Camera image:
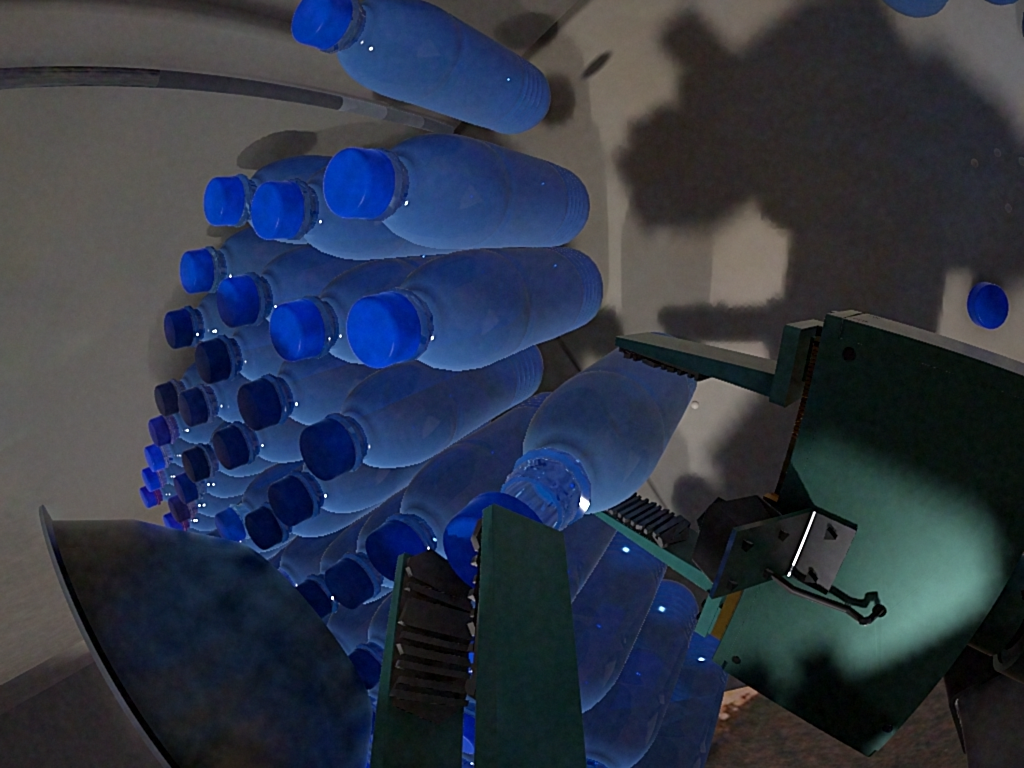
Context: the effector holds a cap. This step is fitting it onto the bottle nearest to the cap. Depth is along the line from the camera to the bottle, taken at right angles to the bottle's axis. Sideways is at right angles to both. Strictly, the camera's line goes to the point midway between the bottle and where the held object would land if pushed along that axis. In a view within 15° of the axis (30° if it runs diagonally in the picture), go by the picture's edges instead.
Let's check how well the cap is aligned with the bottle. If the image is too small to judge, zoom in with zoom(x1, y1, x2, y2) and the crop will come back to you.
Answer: zoom(460, 420, 630, 590)
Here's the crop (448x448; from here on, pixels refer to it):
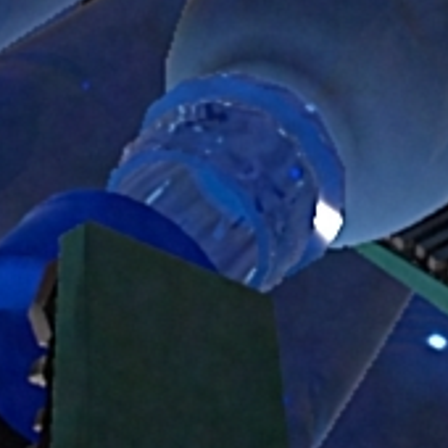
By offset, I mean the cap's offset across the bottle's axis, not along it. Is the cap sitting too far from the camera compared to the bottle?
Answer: No
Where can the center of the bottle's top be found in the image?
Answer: x=182, y=233
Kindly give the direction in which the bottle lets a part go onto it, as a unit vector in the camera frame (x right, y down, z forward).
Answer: [0.49, -0.26, 0.84]
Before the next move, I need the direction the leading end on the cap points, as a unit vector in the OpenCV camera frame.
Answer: [0.49, -0.27, 0.83]
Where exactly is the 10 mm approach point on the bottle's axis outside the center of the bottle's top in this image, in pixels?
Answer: x=144, y=271
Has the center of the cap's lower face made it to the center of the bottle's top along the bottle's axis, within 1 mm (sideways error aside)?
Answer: No
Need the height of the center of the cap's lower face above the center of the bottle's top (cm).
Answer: 2.0 cm
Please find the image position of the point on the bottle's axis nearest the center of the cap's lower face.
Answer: x=102, y=314
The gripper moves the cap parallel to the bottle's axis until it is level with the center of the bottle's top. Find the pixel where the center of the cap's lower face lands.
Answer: x=200, y=222
